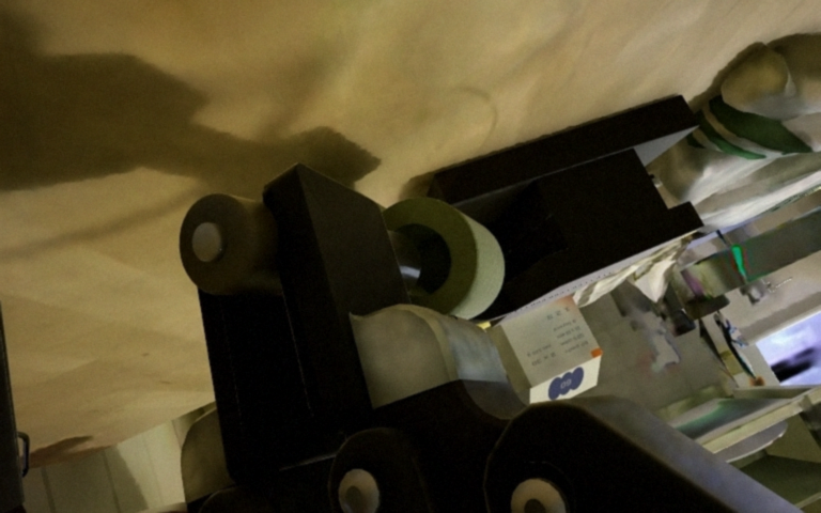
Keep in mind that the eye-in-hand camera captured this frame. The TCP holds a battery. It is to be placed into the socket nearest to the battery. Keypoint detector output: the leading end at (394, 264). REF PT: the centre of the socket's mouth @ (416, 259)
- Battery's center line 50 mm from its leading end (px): (218, 249)
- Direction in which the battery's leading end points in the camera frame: [0.43, 0.05, 0.90]
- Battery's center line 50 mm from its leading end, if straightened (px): (243, 232)
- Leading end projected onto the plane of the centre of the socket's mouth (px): (401, 265)
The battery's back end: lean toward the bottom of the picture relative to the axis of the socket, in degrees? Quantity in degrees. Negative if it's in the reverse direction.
3
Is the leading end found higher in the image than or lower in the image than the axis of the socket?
Lower
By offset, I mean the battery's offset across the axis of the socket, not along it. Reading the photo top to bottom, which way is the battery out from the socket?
Toward the bottom
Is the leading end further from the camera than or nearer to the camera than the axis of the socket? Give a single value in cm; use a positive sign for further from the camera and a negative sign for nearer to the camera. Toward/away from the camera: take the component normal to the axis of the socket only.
0.3
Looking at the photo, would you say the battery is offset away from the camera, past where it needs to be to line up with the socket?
Yes
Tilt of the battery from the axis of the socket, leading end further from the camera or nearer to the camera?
Nearer
